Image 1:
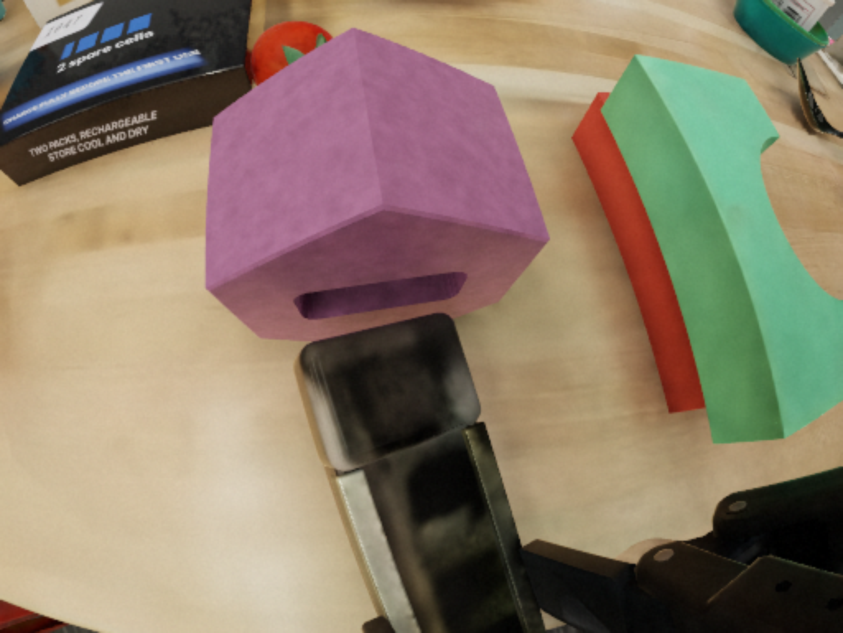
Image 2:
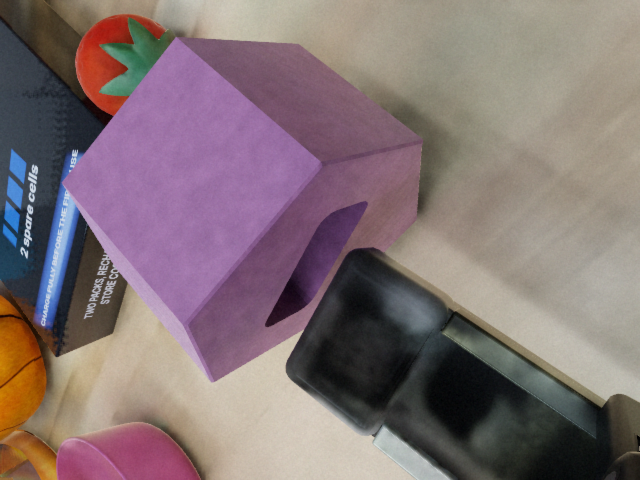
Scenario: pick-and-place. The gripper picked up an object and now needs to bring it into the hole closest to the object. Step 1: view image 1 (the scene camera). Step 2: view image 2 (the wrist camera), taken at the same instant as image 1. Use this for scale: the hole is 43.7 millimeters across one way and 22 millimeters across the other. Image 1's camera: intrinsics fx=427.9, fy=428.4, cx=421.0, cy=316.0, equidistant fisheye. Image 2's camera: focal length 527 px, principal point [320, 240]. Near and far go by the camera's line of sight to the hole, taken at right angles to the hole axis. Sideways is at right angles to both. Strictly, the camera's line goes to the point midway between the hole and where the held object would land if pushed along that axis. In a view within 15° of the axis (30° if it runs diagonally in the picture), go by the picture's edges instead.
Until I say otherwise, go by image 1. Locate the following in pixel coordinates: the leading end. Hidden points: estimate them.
[371, 330]
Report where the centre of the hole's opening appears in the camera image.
[381, 296]
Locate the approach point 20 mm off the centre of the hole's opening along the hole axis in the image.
[394, 372]
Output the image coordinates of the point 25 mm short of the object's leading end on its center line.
[401, 429]
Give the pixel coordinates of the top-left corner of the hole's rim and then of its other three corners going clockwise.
[289, 295], [471, 269], [456, 298], [305, 321]
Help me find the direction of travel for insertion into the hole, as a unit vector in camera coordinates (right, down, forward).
[-0.18, -0.95, 0.26]
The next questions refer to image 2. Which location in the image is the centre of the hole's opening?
[315, 266]
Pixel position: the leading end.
[324, 304]
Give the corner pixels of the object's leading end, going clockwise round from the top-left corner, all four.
[347, 245], [369, 244], [304, 354], [278, 367]
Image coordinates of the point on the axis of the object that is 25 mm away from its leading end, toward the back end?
[402, 361]
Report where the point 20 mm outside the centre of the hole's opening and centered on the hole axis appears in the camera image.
[367, 317]
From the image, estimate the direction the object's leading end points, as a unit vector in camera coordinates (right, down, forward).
[-0.78, -0.52, 0.35]
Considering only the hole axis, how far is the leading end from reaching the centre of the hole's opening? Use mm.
9 mm
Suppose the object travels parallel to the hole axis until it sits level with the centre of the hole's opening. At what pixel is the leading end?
[300, 280]
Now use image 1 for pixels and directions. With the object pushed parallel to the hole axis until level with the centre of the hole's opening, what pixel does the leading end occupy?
[365, 294]
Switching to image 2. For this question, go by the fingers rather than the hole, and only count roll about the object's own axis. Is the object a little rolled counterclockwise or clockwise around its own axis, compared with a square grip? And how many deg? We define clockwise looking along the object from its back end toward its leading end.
7° clockwise
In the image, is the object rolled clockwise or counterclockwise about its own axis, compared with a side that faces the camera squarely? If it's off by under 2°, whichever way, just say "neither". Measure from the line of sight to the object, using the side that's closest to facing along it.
Counterclockwise
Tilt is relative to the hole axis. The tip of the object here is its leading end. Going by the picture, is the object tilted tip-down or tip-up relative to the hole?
tip-down
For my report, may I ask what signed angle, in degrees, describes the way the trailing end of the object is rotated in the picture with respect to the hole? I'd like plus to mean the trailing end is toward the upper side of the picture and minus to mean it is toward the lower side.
+9°
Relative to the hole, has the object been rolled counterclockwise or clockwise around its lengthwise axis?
Clockwise
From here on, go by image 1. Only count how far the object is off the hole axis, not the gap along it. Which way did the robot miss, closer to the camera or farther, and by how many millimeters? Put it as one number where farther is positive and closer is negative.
-4 mm
